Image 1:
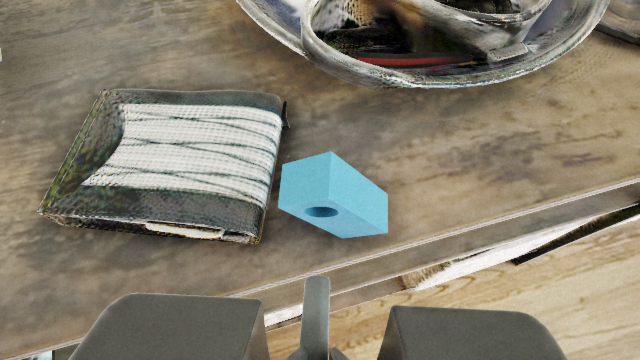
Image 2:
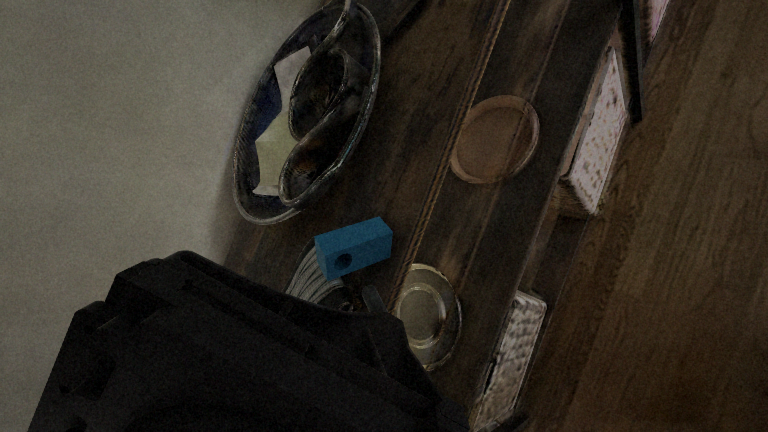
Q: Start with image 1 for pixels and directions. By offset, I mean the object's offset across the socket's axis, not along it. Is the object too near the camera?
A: No

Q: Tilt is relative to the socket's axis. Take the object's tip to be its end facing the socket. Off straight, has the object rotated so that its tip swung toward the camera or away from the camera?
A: Away from the camera
